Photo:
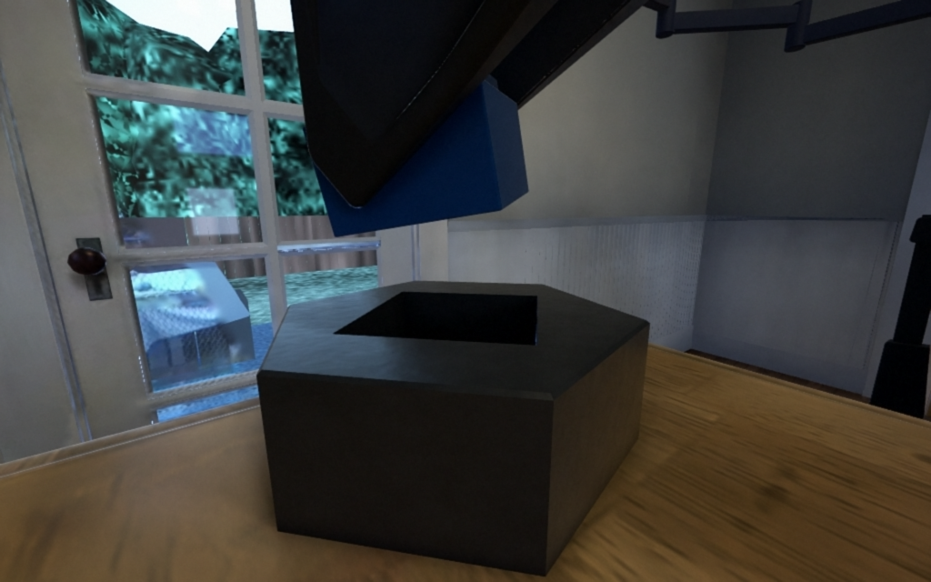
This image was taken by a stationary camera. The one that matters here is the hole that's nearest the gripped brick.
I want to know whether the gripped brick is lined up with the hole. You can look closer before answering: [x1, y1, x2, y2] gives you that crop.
[220, 20, 630, 430]
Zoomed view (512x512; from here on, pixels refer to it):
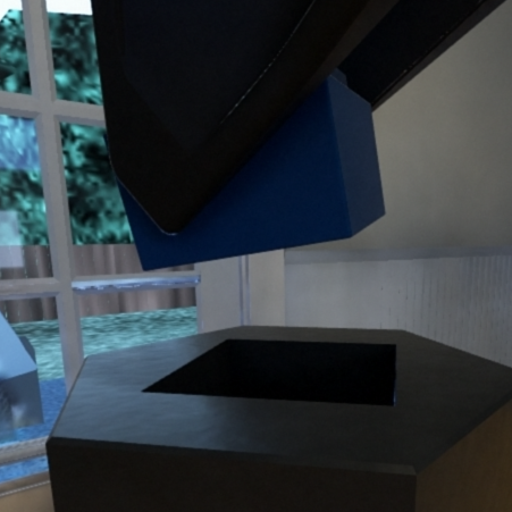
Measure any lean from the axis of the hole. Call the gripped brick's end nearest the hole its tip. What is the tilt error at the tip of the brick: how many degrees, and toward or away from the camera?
4° away from the camera
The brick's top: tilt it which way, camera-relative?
Away from the camera.
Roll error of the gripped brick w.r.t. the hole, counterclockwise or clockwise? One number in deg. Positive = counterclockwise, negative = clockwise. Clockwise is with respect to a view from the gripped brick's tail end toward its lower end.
-7
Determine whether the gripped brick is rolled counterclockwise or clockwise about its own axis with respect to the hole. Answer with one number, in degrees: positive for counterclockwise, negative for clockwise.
-7
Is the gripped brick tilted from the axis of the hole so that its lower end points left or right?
right
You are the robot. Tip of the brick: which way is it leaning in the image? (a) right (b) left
a
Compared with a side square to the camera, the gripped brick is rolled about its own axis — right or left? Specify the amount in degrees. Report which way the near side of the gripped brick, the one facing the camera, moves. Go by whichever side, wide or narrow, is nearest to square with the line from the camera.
left, 21°
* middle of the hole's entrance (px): (290,363)
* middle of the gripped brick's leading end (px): (278,239)
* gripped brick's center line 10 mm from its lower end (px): (265,178)
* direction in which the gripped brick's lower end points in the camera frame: [0.19, 0.94, 0.29]
